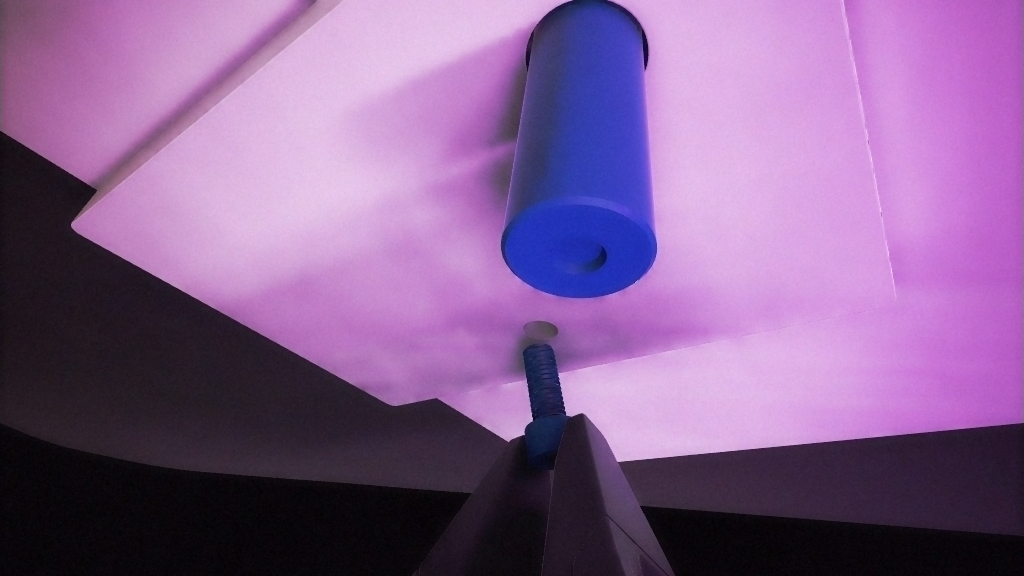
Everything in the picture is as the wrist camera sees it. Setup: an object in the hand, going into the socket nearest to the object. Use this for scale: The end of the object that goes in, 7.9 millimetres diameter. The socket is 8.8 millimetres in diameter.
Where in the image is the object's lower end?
[538, 351]
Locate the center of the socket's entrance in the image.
[540, 330]
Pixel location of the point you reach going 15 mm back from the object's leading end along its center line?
[547, 406]
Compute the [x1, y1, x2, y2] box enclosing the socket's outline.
[523, 321, 557, 339]
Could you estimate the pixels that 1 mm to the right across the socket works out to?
3.9
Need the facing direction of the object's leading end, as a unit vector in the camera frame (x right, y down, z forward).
[-0.12, -0.78, 0.62]
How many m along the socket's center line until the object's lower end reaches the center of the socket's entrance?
0.0051 m
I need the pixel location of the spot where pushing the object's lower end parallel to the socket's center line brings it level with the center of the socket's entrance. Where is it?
[539, 334]
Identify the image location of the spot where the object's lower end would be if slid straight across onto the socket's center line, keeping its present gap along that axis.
[538, 348]
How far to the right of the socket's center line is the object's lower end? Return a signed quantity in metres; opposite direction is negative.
-0.0001
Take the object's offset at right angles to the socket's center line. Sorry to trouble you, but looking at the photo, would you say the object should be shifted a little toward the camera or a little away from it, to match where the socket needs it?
toward
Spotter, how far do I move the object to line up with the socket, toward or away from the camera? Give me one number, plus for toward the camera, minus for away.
+1.7 mm
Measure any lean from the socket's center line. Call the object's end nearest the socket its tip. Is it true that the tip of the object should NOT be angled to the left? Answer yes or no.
yes
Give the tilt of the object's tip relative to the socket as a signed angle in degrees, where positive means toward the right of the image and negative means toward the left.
-13°
